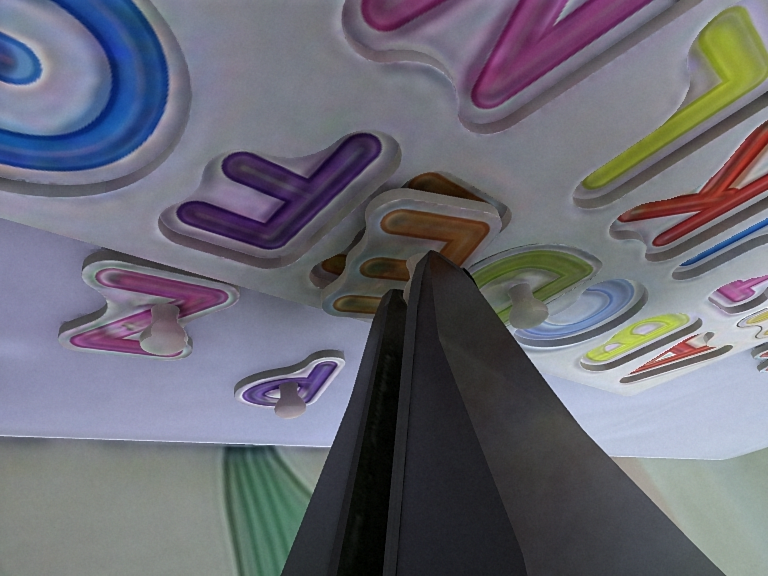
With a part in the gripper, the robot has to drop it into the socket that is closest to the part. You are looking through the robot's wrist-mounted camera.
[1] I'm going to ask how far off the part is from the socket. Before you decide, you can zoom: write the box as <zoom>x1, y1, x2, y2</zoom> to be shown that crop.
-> <zoom>230, 40, 580, 390</zoom>
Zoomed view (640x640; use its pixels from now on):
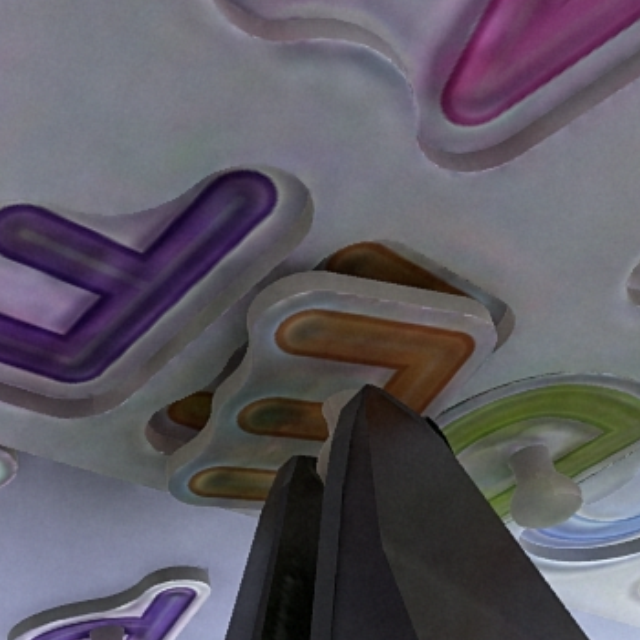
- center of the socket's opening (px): (325, 383)
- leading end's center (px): (316, 402)
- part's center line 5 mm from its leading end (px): (323, 434)
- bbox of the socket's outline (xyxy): [149, 244, 513, 485]
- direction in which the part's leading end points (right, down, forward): [-0.17, -0.83, 0.53]
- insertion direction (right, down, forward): [-0.18, -0.83, 0.52]
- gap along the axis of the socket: 2 mm
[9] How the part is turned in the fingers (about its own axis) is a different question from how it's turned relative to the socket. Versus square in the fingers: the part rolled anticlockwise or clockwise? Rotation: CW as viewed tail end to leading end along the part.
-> anticlockwise
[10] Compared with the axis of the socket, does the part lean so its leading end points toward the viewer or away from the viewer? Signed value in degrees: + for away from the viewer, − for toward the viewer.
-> 0
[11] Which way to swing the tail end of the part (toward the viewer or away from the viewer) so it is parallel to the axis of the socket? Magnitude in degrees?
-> 0°
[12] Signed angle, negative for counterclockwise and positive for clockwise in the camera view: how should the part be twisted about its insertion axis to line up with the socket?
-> 18°
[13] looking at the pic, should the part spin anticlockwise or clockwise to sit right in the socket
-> clockwise
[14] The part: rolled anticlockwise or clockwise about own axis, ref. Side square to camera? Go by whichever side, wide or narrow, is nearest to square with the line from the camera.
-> clockwise
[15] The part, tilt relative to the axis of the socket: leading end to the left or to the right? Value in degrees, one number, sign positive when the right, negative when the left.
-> 0
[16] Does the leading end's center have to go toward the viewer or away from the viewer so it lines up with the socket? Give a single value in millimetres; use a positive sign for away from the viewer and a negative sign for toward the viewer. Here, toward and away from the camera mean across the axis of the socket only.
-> 0
